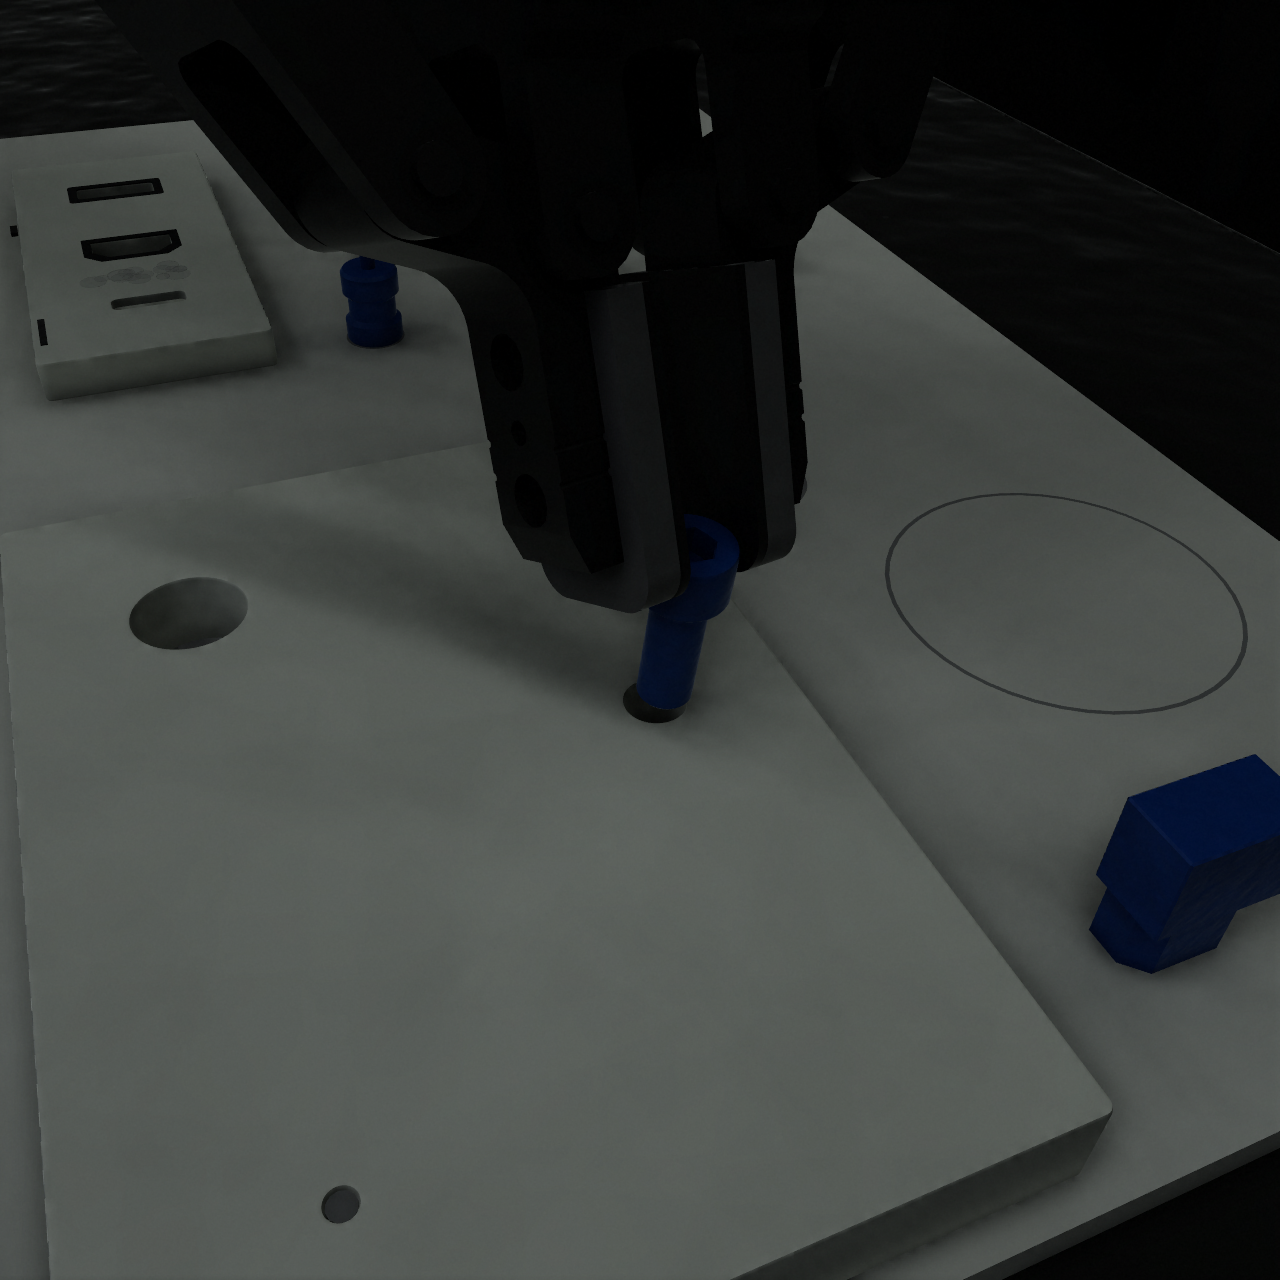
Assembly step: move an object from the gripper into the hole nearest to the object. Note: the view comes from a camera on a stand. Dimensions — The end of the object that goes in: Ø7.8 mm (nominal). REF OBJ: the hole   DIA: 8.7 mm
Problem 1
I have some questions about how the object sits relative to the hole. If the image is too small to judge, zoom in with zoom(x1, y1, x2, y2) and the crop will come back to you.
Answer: zoom(550, 540, 810, 800)
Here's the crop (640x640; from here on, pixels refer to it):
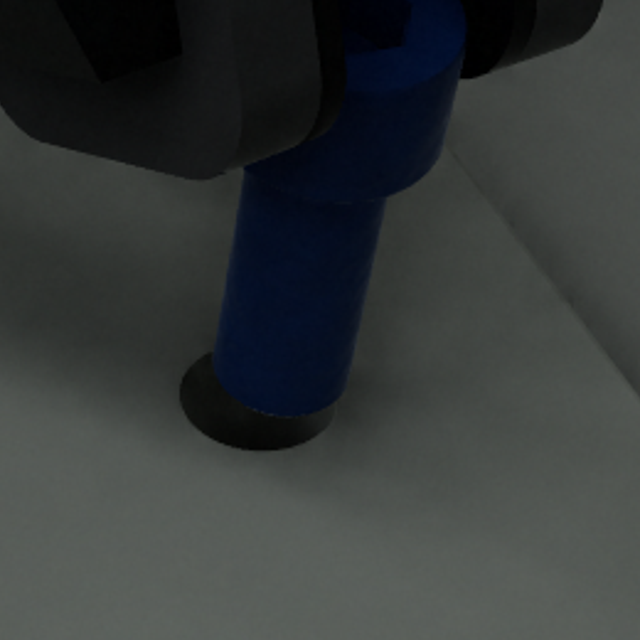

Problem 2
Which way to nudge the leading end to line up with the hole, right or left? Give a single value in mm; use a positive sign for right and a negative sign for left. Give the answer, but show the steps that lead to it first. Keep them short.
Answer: Leading end at (280, 371), hole at (259, 393)
Gap along the axis ≈ 2.8 mm
Pushed straight in, it lands at (277, 407)
Its miss has a component of 19.3 px right
Scale that way ≈ 17.5 px/mm
Offset = 19.3 / 17.5 = 1.1 mm
=> -1.1

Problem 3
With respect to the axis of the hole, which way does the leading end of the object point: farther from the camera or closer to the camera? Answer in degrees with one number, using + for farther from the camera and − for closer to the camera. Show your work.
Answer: Leading end at (280, 371)
20 mm back along its center line: (330, 108)
If it were straight, that would be at (297, 90)
The difference has a component of 14.4 px closer to the camera
At about 11.77 px/mm, that's 14.4 / 11.77 = 1.2 mm
Its tail end leans asin(1.2 / 20) = 3° that way, so its leading end points farther from the camera
=> 3

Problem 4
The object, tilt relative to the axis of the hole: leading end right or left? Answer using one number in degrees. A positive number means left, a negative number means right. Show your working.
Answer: Leading end at (280, 371)
20 mm back along its center line: (330, 108)
If it were straight, that would be at (297, 90)
The difference has a component of 33.6 px right
At about 19.2 px/mm, that's 33.6 / 19.2 = 1.8 mm
Its tail end leans asin(1.8 / 20) = 5° that way, so its leading end points left
=> 5

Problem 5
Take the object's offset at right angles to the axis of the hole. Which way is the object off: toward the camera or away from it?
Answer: Toward the camera, 1.1 mm.

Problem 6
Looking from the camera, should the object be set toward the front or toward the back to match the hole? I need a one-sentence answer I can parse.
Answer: It should be set toward the back.
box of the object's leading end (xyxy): [212, 321, 347, 422]
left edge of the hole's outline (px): (182, 388)
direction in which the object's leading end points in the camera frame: [-0.12, 0.71, 0.69]
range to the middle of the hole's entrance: 17.7 cm
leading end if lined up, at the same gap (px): (261, 357)
